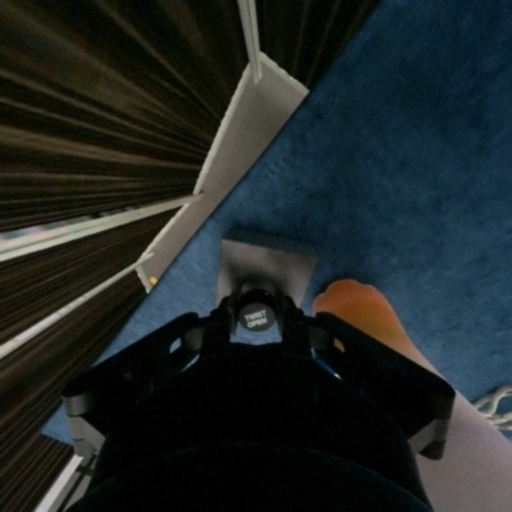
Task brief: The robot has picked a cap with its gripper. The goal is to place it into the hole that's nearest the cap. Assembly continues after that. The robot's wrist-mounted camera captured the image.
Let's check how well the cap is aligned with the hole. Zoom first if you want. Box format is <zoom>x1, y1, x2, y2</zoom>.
<zoom>220, 240, 320, 340</zoom>
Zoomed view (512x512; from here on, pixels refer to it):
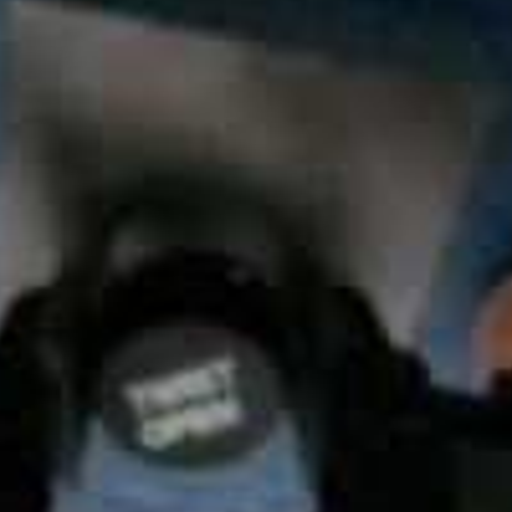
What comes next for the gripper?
Tilt the cap's back end 4 deg left and 3 deg away from the camera, pivoting on its leading end. Then push it straight in.
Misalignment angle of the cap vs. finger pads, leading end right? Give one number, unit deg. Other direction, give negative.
0
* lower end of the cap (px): (191, 329)
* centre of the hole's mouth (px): (195, 282)
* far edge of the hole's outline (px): (187, 354)
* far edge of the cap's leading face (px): (183, 403)
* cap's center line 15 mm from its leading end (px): (191, 391)
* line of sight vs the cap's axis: 39 deg
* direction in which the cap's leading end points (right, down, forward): [0.01, -0.38, 0.92]
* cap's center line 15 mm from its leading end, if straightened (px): (184, 395)
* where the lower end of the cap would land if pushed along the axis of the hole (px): (197, 283)
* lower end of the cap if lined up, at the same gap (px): (190, 329)
